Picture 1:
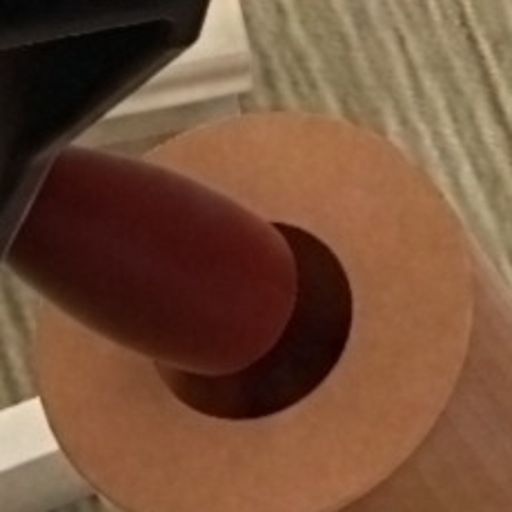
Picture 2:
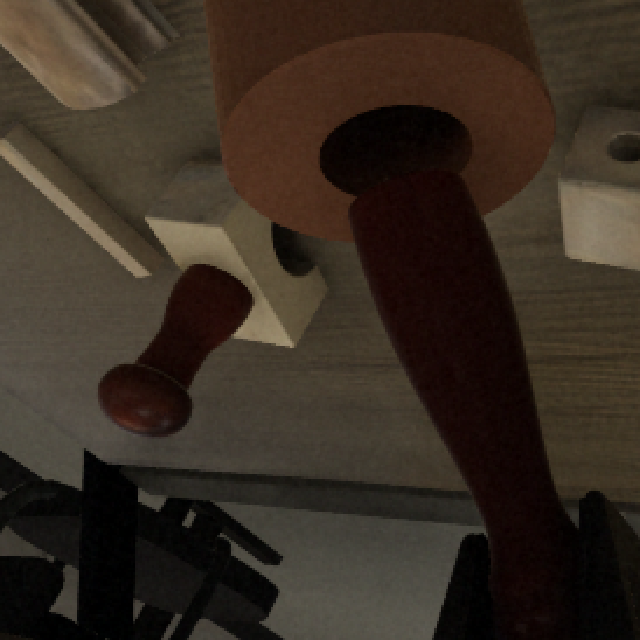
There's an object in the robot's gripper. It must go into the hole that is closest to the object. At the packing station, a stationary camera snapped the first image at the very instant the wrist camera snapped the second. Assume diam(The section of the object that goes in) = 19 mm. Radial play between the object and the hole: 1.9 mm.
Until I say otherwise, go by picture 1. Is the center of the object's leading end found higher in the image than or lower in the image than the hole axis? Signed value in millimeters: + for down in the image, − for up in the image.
-0.1
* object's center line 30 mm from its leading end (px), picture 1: (74, 220)
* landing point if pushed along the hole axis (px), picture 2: (397, 157)
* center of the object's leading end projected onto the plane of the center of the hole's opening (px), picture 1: (247, 319)
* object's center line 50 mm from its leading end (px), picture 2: (521, 519)
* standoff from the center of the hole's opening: 6.8 mm
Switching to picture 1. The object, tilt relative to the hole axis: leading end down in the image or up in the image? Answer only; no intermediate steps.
up
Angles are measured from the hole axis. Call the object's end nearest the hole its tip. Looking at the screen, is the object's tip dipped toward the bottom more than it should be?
No
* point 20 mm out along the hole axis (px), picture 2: (421, 271)
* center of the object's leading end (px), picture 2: (405, 195)
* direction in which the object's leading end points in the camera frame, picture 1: [0.50, 0.23, 0.83]
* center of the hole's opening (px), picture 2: (397, 155)
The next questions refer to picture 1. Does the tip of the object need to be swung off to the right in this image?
No.
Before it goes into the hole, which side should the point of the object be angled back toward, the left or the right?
It should be angled back toward the left.
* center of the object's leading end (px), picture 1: (227, 295)
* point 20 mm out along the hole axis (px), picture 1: (192, 247)
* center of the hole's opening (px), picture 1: (250, 320)
